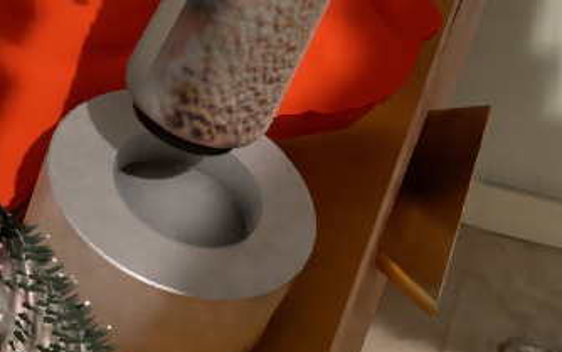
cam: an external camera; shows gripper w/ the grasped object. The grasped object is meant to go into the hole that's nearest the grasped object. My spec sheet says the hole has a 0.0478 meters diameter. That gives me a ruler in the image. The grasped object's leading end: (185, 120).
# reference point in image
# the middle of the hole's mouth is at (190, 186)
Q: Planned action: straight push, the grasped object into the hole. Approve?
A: No. Tilt the grasped object's tail end 7° to the near side, pivoting on its leading end. Move the grasped object 9.4 mm right. Then guide it straight in.
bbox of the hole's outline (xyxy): [112, 129, 262, 247]
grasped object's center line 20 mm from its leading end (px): (213, 66)
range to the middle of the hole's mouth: 31.9 cm
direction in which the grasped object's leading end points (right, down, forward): [-0.50, 0.67, 0.55]
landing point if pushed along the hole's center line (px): (160, 176)
